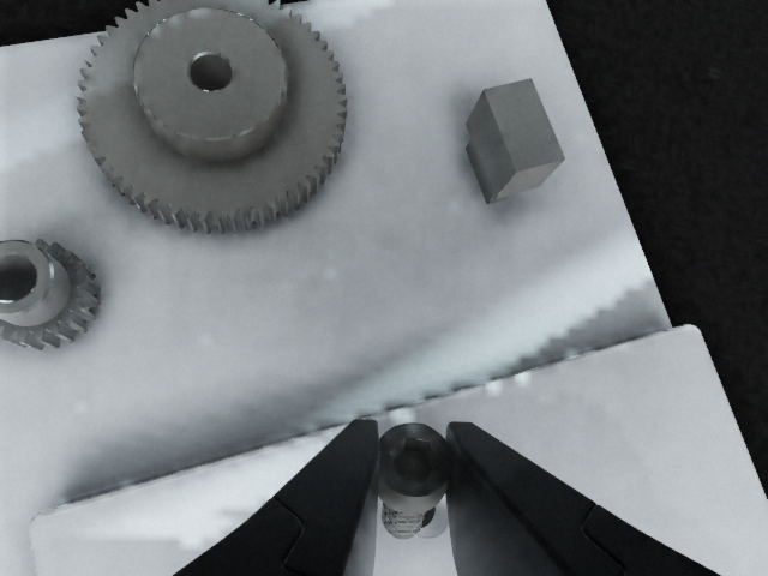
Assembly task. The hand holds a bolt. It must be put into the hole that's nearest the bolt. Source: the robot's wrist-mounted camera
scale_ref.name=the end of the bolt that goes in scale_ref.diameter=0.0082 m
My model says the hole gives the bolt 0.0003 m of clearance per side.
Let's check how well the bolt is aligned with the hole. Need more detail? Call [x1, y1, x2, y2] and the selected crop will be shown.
[310, 416, 470, 576]
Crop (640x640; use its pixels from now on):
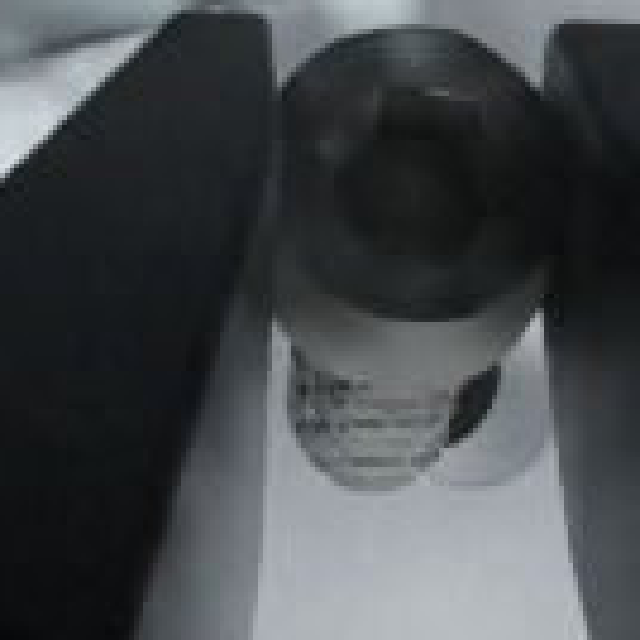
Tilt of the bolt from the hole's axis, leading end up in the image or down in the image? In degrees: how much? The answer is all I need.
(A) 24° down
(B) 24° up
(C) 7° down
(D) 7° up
A
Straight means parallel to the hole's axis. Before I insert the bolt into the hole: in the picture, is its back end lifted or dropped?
Lifted
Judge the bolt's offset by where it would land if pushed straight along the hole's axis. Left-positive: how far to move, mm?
-6.7 mm
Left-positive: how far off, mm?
6.7 mm
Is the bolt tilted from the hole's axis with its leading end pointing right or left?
right
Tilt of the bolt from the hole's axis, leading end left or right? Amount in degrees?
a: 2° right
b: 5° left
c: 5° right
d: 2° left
c
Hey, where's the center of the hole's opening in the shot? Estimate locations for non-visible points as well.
[474, 390]
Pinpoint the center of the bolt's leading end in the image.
[368, 406]
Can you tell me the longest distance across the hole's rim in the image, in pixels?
185 px
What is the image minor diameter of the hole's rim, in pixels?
169 px
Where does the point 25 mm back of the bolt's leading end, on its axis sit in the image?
[407, 199]
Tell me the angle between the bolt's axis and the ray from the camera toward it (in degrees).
19°
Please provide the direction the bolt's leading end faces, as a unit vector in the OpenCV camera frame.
[-0.04, 0.62, 0.78]
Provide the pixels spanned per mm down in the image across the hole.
20.6
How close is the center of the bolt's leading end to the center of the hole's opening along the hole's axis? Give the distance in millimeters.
Unclear when looking along the axis: about 2 to 17 mm. A look from the side would settle it.
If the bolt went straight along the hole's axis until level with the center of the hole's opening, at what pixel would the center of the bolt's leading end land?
[347, 393]
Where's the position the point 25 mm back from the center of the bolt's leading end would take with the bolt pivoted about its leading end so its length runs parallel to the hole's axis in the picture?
[475, 469]
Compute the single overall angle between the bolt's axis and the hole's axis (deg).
25°
